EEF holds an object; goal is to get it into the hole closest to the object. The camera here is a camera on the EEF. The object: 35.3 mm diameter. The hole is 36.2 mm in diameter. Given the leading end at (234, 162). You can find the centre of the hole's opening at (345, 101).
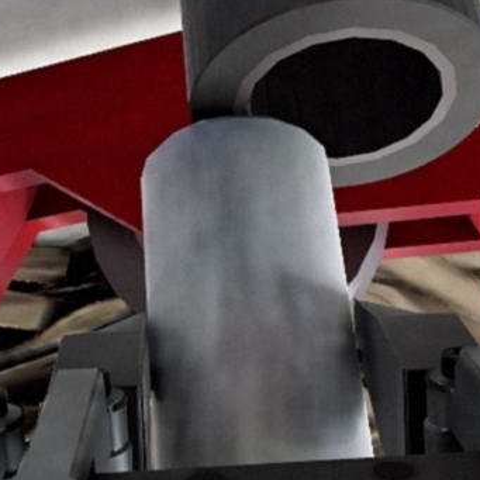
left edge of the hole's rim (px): (247, 115)
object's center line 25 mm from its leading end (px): (245, 278)
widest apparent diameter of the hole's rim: 197 px
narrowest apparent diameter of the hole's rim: 117 px
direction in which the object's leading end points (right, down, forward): [-0.08, -0.78, 0.62]
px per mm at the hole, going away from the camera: 3.2
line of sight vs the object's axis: 57°
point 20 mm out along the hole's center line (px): (361, 190)
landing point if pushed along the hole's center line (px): (233, 152)
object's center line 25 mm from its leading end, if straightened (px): (246, 276)

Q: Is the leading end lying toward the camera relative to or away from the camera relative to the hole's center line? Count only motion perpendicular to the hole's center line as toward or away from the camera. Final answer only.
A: away

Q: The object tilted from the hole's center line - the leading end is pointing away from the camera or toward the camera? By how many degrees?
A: 1° toward

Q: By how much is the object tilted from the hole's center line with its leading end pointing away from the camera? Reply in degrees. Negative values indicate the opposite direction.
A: -1

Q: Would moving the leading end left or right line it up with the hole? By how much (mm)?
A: 22.5 mm right

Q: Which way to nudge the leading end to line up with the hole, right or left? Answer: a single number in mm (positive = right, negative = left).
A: 22.5
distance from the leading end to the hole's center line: 25.2 mm
